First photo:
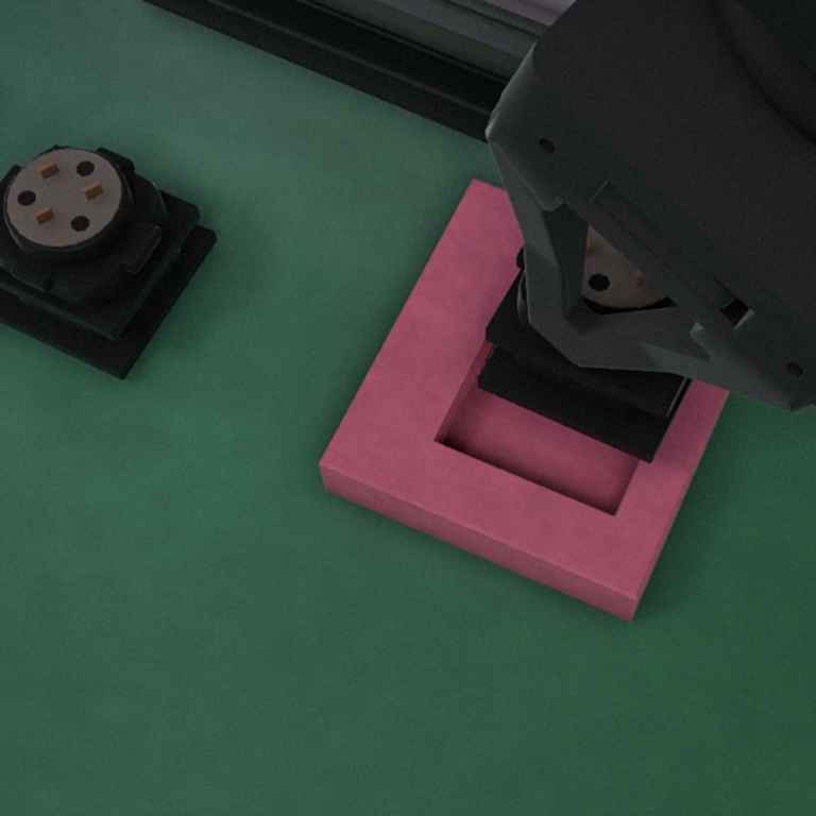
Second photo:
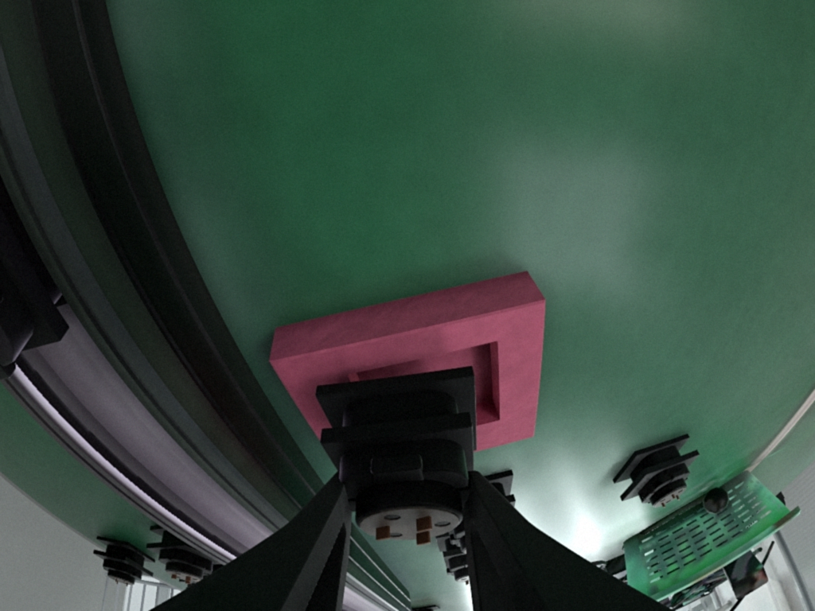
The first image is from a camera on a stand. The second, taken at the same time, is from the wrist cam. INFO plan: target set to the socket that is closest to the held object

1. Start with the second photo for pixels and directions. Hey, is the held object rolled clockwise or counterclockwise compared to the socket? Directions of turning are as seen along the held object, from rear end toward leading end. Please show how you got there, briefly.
Across its leading end, its midline runs from [336, 424] to [474, 408]
Matched to the socket, that would run from [336, 426] to [474, 406]
So it's rolled about 2° clockwise
=> clockwise

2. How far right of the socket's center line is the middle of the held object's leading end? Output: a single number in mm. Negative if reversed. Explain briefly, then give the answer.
Leading end at [404, 417], socket at [432, 401]
Gap along the axis ≈ 8.0 mm
Pushed straight in, it lands at [401, 398]
Its miss has a component of 30.4 px left
Scale that way ≈ 3.04 px/mm
Offset = 30.4 / 3.04 = 10.0 mm
=> -10.0

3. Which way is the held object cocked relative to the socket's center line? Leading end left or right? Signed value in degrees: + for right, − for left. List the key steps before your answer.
Leading end at [404, 417]
30 mm back along its center line: [408, 506]
If it were straight, that would be at [417, 505]
The difference has a component of 8.6 px left
At about 3.74 px/mm, that's 8.6 / 3.74 = 2.3 mm
Its rear end leans asin(2.3 / 30) = 4° that way, so its leading end points right
=> +4

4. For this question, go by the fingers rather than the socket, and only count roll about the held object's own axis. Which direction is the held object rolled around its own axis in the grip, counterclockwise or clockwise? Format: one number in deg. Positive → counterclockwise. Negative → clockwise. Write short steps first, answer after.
Across its leading end, its midline runs from [336, 424] to [474, 408]
Square in the fingers, that would run from [333, 418] to [473, 414]
So it's rolled about 9° counterclockwise
=> +9

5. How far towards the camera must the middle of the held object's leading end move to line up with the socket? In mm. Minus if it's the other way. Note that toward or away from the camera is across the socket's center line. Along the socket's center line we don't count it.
-4.5
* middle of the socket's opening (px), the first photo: [564, 391]
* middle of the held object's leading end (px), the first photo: [604, 347]
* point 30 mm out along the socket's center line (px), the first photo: [570, 326]
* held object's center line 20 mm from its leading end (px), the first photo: [614, 296]
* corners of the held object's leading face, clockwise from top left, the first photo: [562, 239], [730, 308], [651, 465], [475, 387]
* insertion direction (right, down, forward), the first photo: [0.05, 0.43, 0.90]
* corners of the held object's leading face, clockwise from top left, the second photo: [316, 384], [472, 364], [475, 441], [352, 455]
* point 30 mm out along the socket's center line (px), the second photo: [449, 480]
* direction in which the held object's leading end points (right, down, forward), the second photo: [-0.05, -0.63, 0.78]
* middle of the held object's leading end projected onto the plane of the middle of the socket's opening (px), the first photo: [602, 364]
